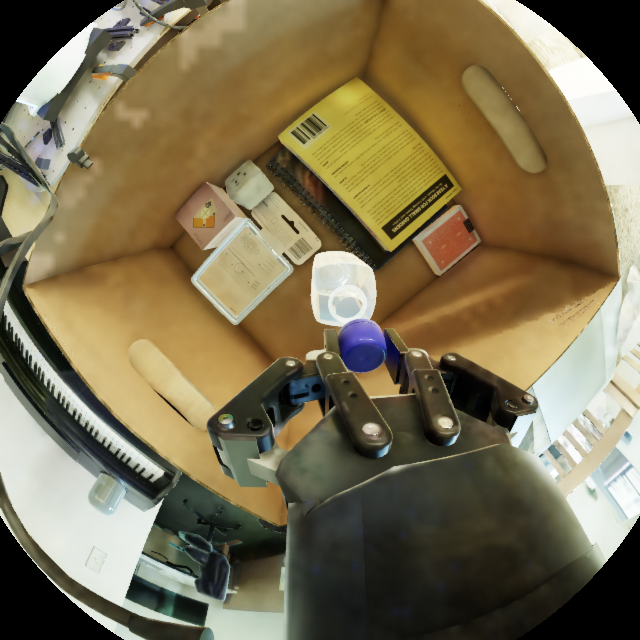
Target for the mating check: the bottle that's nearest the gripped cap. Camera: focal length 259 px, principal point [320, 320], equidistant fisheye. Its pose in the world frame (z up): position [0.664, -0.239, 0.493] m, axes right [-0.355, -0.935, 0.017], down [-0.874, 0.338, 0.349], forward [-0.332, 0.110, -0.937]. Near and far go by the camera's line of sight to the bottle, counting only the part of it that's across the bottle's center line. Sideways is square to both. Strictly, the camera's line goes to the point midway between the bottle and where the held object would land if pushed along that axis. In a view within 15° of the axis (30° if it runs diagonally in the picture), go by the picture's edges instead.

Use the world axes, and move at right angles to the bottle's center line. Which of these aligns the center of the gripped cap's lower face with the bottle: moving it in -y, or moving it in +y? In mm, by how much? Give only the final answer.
0.0 mm
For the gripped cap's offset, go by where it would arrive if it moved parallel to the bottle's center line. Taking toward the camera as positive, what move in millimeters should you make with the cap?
7.7 mm
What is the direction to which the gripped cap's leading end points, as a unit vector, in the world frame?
[0.24, -0.10, -0.97]
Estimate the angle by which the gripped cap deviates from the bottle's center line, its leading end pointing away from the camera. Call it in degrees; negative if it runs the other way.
-14
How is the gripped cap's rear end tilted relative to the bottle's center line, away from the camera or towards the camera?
Away
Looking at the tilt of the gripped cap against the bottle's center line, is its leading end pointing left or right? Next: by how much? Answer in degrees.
6° right
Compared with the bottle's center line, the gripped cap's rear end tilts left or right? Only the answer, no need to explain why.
Left
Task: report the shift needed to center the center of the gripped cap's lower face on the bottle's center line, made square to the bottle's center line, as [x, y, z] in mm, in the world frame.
[7.7, 0.0, 0.0]
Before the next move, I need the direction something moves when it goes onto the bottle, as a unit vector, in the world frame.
[0.00, 0.00, -1.00]
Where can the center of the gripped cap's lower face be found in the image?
[359, 335]
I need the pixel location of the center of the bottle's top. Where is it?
[350, 311]
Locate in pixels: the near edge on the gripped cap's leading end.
[352, 319]
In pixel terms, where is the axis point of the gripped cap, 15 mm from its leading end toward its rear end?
[362, 350]
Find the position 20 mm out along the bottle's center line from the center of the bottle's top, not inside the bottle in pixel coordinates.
[353, 320]
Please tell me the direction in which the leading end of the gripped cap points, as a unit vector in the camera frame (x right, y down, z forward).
[-0.01, -0.58, 0.82]
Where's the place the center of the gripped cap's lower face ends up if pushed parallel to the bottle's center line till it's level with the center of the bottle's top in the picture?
[353, 319]
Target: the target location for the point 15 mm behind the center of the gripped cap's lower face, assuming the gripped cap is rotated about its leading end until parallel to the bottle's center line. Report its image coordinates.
[363, 345]
